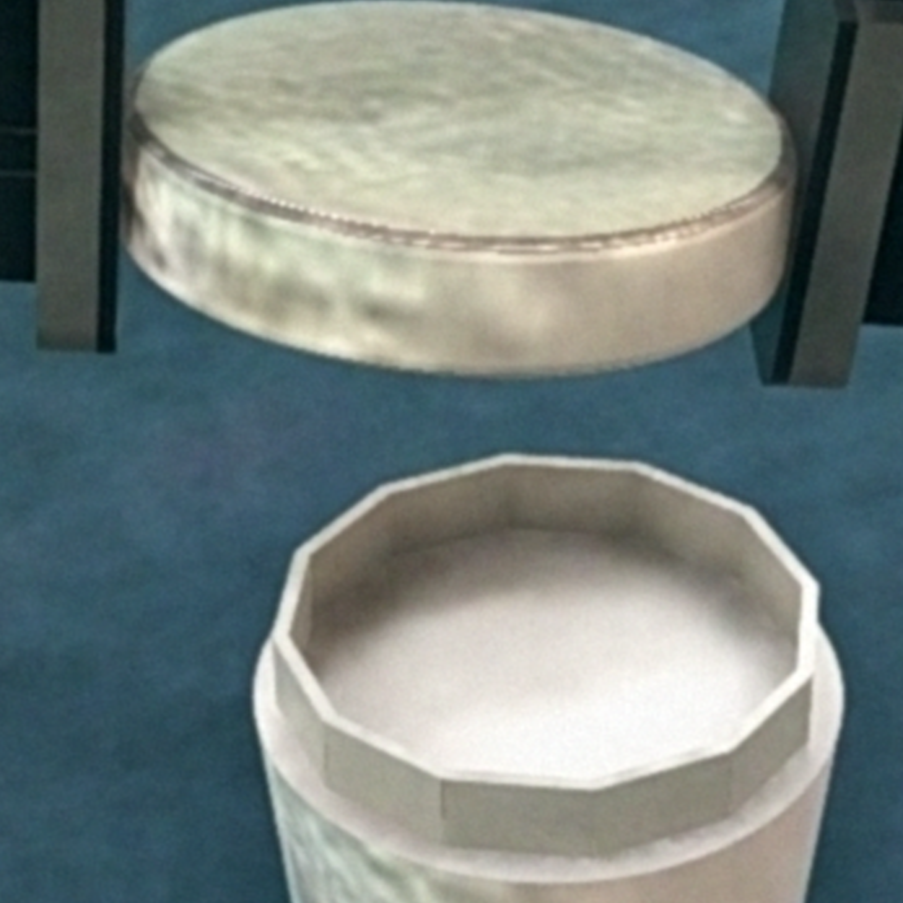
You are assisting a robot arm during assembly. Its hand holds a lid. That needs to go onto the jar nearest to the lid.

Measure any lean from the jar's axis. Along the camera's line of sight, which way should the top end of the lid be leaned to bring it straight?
Toward the camera
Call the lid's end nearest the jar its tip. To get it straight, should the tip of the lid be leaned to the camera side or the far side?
Lean it 8.3° to the far side.
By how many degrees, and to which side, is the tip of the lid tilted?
5.4° to the left
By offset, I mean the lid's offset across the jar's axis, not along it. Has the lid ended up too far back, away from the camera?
Yes
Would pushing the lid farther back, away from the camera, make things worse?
Yes
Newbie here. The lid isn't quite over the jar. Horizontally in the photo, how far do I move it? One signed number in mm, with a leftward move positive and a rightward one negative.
-8.3 mm
